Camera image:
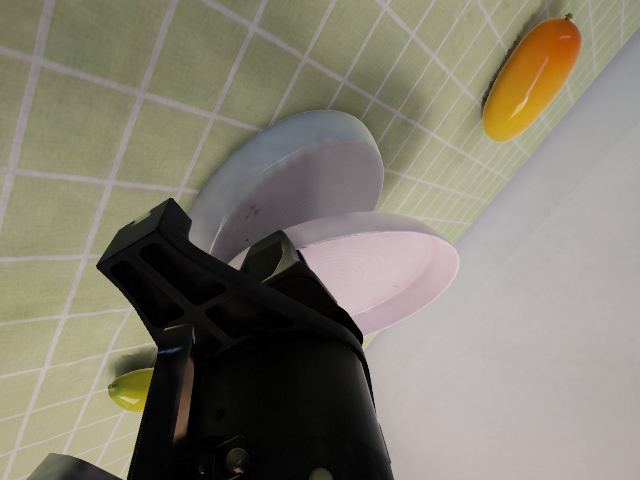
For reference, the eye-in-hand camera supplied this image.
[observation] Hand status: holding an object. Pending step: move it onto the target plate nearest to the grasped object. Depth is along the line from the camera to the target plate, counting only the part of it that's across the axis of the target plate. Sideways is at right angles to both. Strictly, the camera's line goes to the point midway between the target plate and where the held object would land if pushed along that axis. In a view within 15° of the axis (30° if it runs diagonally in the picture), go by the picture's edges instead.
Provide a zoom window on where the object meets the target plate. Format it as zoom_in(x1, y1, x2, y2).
zoom_in(120, 80, 500, 460)
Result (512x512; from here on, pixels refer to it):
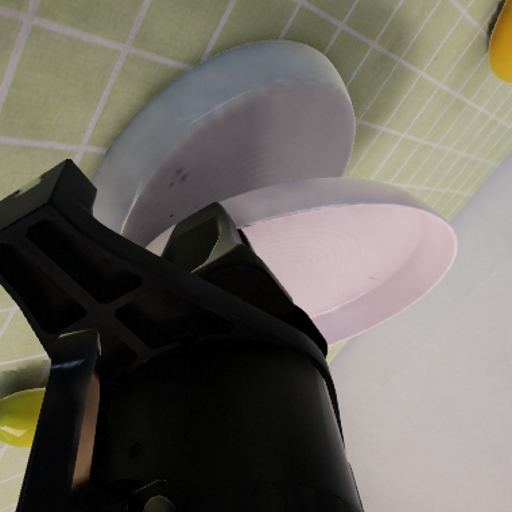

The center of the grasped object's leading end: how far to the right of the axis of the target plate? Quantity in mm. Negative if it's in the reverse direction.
-11.4

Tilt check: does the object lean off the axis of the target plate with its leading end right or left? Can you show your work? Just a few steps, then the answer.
Leading end at (278, 269)
10 mm back along its center line: (283, 285)
If it were straight, that would be at (290, 282)
The difference has a component of 7.5 px left
At about 1.84 px/mm, that's 7.5 / 1.84 = 4.1 mm
Its back end leans asin(4.1 / 10) = 24° that way, so its leading end points right
Answer: Right

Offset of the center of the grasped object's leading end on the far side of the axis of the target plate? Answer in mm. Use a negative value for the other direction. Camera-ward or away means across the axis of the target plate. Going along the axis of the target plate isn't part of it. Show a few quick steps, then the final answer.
Leading end at (278, 269), target plate at (250, 209)
Gap along the axis ≈ 36.4 mm
Pushed straight on, it lands at (239, 227)
Its miss has a component of 6.0 px to the far side
Scale that way ≈ 0.85 px/mm
Offset = 6.0 / 0.85 = 7.1 mm
Answer: 7.1

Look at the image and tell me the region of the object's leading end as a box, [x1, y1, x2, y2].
[123, 174, 423, 332]

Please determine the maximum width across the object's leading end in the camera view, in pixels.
309

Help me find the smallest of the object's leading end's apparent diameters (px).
138

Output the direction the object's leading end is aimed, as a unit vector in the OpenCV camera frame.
[-0.24, -0.82, 0.52]

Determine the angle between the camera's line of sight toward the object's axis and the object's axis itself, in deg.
64
